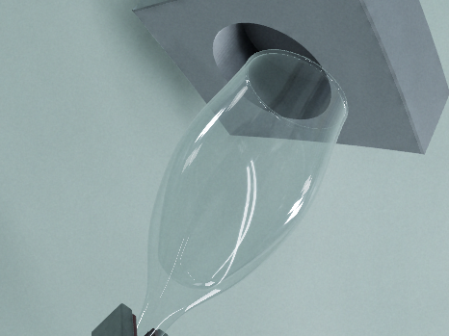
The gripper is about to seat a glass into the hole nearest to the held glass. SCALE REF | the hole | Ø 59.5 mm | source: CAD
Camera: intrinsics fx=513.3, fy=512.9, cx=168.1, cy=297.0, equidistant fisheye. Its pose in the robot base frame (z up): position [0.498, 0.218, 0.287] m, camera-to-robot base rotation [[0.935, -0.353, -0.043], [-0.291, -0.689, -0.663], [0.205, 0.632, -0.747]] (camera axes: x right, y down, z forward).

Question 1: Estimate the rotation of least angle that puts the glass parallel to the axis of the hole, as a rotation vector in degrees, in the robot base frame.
[0, -1, 0]
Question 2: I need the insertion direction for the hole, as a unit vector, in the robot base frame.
[0.78, 0.32, -0.54]
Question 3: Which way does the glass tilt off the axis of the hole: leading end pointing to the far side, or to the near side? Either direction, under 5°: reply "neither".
neither
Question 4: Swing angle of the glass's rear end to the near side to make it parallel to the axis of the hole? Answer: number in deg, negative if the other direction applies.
0
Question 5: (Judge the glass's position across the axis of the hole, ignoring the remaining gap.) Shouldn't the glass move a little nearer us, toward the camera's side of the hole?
No
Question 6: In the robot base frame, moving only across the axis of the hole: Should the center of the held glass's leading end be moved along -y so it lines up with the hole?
No
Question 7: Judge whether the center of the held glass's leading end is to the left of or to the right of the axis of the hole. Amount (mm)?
14 mm right
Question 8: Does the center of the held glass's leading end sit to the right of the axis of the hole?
Yes
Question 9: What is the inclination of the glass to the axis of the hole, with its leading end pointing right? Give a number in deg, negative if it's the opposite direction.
0
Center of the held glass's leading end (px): (295, 91)
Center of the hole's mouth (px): (270, 73)
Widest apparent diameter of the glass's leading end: 115 px
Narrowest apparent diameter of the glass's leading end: 65 px
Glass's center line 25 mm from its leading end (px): (270, 132)
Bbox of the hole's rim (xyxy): [213, 23, 330, 119]
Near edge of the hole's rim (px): (291, 38)
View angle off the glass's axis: 54°
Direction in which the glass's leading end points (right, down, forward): [0.52, -0.84, 0.16]
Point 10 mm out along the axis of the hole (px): (260, 88)
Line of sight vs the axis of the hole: 54°
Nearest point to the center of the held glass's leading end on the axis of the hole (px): (263, 83)
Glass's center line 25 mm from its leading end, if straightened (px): (269, 132)
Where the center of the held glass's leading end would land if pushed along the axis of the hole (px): (302, 81)
